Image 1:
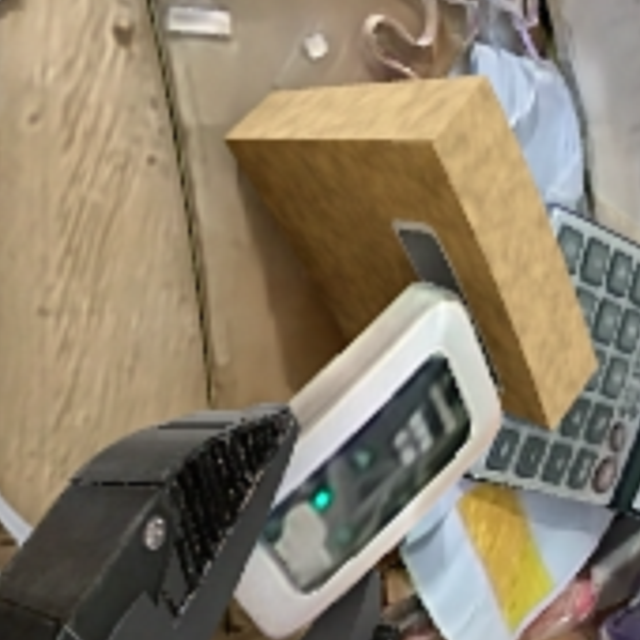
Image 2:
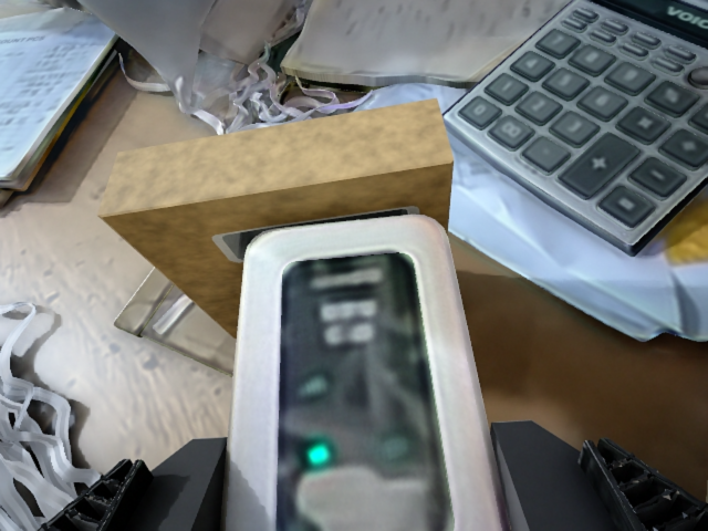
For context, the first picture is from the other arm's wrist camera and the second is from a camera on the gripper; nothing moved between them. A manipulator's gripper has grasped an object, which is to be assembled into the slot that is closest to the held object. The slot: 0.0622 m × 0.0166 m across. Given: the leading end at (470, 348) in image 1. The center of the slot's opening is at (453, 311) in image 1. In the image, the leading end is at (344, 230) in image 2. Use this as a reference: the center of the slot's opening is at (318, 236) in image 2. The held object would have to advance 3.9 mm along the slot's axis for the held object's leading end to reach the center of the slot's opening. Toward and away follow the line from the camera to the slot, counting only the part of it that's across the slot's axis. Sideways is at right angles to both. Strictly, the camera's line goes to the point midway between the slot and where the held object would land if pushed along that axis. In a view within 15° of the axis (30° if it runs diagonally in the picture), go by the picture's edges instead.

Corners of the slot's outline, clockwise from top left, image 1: (394, 227), (434, 233), (502, 389), (466, 376)
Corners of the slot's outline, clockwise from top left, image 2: (219, 235), (410, 207), (411, 237), (239, 261)
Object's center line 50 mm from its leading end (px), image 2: (354, 392)
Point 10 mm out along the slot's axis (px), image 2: (319, 261)
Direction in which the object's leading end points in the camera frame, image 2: [-0.06, -0.88, 0.48]
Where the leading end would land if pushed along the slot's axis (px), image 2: (344, 220)
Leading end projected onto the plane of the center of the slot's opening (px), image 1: (478, 339)

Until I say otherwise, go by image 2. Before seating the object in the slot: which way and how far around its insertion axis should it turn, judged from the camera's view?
counterclockwise 1.8°

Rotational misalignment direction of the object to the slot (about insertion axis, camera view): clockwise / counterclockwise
clockwise

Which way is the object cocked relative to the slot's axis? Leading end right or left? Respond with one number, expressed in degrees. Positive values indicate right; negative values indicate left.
0.6

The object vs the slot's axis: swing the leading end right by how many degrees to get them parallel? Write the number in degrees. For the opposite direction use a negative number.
-0.6

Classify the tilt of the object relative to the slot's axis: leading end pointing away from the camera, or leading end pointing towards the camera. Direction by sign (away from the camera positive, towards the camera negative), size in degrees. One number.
-3.1

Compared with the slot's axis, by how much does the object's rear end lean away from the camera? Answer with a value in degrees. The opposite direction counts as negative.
3.1

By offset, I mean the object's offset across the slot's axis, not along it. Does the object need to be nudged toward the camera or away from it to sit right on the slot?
Away from it

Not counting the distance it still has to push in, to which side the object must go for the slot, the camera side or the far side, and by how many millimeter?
To the far side, 7.8 mm.

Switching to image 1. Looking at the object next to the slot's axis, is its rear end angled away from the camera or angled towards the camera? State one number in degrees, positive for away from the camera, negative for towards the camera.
1.4
